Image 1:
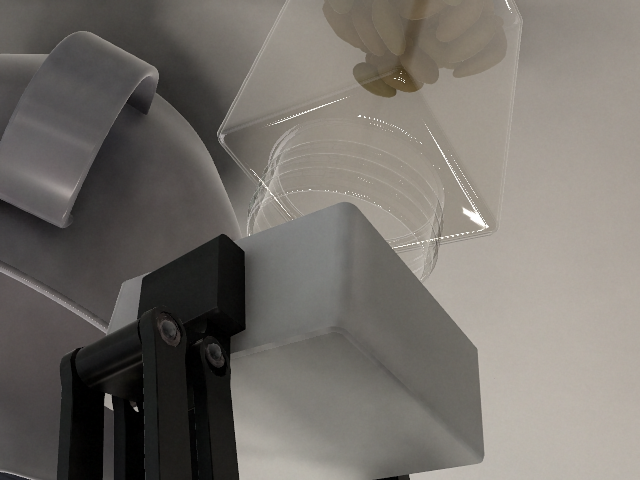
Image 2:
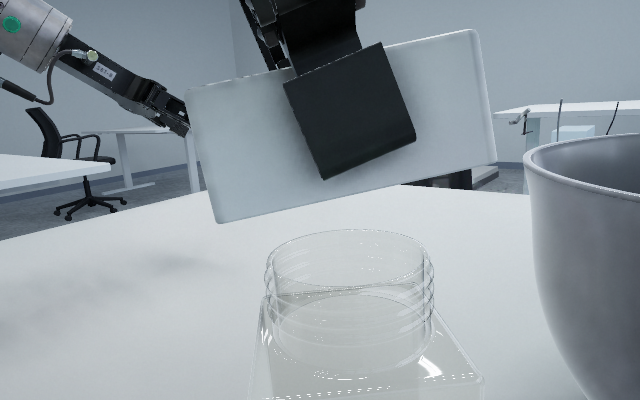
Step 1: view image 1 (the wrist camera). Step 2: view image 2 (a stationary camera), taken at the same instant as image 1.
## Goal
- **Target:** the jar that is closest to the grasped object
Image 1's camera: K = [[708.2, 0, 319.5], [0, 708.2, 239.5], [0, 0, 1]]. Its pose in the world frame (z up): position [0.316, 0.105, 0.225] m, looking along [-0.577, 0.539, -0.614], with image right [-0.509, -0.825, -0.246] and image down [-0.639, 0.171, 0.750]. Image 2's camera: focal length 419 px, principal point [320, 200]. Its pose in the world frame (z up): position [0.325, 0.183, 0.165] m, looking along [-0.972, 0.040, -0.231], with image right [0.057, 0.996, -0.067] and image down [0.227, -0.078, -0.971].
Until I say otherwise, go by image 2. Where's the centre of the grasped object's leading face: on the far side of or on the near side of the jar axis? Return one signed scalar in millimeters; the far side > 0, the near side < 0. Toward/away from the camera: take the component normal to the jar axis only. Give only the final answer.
-4.4

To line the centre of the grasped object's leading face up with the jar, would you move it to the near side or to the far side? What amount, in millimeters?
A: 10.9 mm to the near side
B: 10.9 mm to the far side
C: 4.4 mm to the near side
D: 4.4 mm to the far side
D

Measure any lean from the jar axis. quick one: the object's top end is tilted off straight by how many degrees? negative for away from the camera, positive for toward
-4°

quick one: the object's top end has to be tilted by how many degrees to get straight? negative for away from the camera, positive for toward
+4°

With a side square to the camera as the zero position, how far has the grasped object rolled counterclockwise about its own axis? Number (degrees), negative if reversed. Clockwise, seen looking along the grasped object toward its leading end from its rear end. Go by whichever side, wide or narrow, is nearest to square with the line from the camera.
5
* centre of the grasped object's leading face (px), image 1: [304, 318]
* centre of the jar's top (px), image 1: [336, 254]
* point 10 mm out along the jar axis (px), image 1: [326, 287]
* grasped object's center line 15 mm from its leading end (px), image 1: [297, 380]
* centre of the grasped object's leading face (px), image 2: [342, 180]
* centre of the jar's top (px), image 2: [346, 253]
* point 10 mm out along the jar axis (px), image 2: [345, 219]
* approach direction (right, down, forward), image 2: [0.07, 0.97, 0.23]
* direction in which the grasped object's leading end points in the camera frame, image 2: [0.21, 0.97, 0.15]
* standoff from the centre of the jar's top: 22.0 mm
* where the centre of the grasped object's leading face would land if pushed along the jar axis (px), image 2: [347, 259]
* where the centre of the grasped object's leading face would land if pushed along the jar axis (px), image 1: [328, 242]
